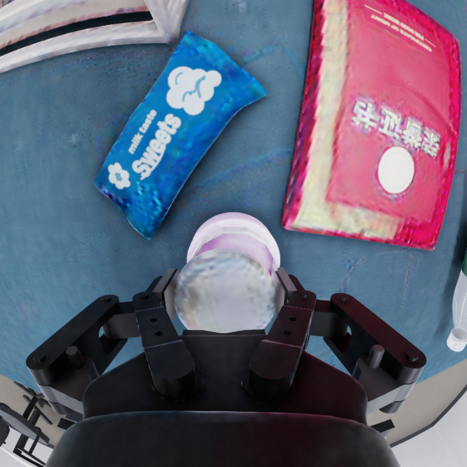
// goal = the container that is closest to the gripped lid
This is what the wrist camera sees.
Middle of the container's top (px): (233, 272)
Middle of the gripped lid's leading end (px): (225, 295)
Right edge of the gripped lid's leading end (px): (274, 293)
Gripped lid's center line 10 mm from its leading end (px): (224, 303)
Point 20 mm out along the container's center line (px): (235, 290)
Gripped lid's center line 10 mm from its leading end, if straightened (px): (225, 305)
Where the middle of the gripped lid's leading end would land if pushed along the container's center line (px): (224, 290)
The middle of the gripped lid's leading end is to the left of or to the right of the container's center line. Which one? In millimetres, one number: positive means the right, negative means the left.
-6
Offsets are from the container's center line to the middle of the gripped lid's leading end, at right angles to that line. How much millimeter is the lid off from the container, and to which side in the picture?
6 mm to the left
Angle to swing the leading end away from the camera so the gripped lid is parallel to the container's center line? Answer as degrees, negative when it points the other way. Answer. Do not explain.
-6
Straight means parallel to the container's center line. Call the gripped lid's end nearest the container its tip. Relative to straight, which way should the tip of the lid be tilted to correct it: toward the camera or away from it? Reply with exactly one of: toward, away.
toward
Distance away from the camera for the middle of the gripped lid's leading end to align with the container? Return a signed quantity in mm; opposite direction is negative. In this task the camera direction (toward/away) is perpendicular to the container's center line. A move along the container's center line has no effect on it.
-13
